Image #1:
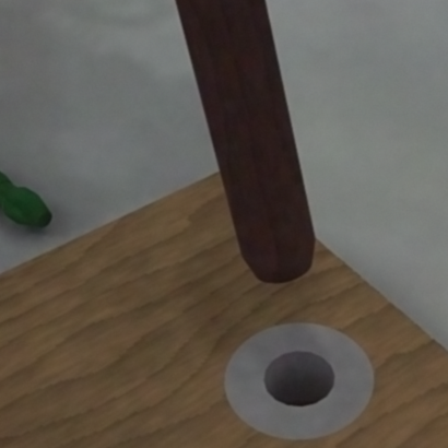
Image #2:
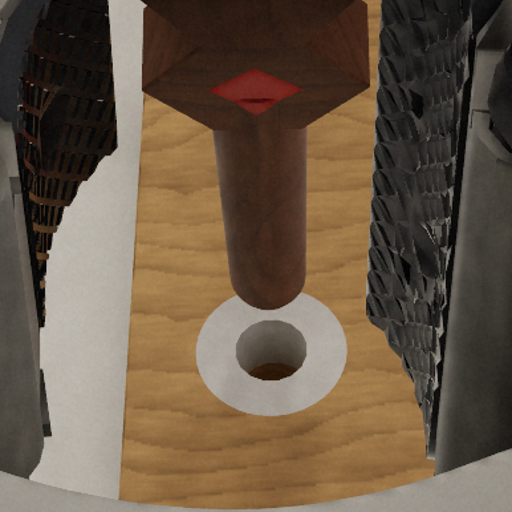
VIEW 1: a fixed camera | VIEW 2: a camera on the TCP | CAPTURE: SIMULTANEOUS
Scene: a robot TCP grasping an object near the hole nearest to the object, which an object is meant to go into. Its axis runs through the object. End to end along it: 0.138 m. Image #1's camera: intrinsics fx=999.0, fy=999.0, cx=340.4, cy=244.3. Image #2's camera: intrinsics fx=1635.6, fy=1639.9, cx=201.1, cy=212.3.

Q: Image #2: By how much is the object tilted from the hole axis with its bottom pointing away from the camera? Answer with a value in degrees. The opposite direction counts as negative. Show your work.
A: Bottom at (268, 282)
50 mm back along its center line: (260, 141)
If it were straight, that would be at (252, 49)
The difference has a component of 82.7 px towards the camera
At about 6.28 px/mm, that's 82.7 / 6.28 = 13.2 mm
Its rear end leans asin(13.2 / 50) = 15° that way, so its bottom points away from the camera
Final answer: +15
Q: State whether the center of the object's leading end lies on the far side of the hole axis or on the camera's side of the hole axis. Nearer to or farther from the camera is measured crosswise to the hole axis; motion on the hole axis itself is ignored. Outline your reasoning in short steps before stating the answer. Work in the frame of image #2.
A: Image #2: bottom at (268, 282), hole at (271, 350)
Image #1: bottom at (283, 267), hole at (299, 378)
Let g be the gap along the axis, d the offset away from image #2's camera, and s the offset to the right in image #2
s ≈ 0.3 mm
In image #2 it looks 9.8 mm out along the axis: 0.53 g + 0.84 d = 9.8
In image #1 it looks 16.0 mm out along the axis: 0.63 g - 0.59 d - 0.5 s = 16.0
Solving: g = 23.0 mm, d = -2.8 mm
Final answer: Camera's side
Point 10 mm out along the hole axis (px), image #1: (298, 336)
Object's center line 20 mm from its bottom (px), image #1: (255, 146)
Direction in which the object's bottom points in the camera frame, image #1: [0.16, 0.84, 0.52]
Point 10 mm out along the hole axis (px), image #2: (268, 315)
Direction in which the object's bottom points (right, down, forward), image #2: [0.06, 0.37, 0.93]
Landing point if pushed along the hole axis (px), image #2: (274, 365)
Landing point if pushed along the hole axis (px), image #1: (286, 368)
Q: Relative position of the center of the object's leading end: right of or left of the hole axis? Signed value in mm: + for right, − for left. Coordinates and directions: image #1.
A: -2.1
